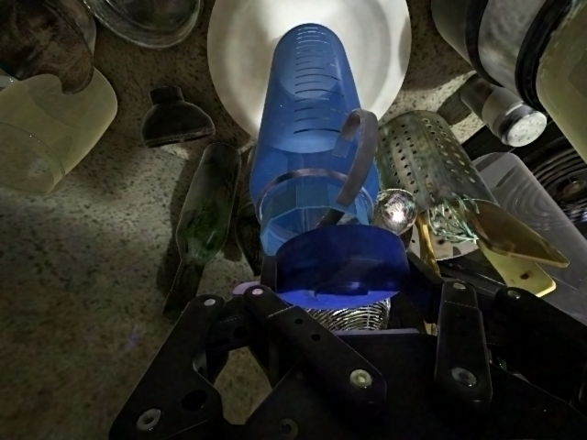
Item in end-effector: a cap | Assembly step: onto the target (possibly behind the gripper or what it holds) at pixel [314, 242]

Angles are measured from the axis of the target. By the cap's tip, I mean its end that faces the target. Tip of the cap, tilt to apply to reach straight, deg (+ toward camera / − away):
-5°

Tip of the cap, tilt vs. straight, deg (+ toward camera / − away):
5°

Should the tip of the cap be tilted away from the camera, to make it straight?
Yes

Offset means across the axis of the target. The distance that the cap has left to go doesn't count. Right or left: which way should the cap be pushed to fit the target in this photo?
It should be pushed to the left.

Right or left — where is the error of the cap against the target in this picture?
Right

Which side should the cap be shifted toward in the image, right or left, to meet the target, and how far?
Left, 13.4 mm
